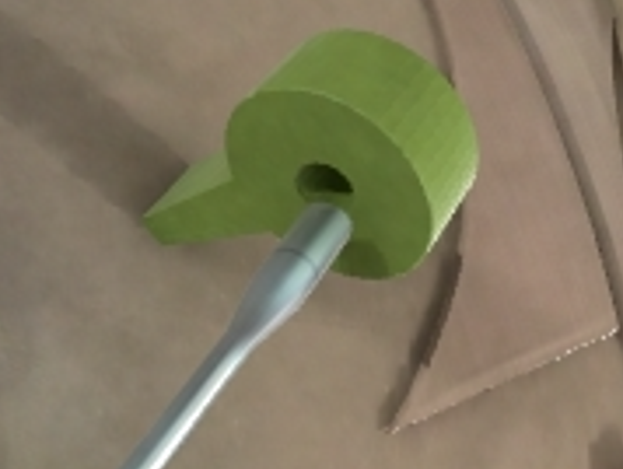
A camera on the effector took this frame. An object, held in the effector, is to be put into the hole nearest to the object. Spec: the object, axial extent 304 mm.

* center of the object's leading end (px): (327, 222)
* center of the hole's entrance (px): (324, 189)
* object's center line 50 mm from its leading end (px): (229, 348)
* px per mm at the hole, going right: 3.8
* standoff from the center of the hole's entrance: 12.2 mm
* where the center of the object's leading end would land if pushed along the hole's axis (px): (348, 196)
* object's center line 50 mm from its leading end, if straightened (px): (227, 349)
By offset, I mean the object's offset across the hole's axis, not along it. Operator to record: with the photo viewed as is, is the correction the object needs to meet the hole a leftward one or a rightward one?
Leftward
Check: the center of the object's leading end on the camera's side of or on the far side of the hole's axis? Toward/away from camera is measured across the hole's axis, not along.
camera's side
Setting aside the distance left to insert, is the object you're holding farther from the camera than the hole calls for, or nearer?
Nearer
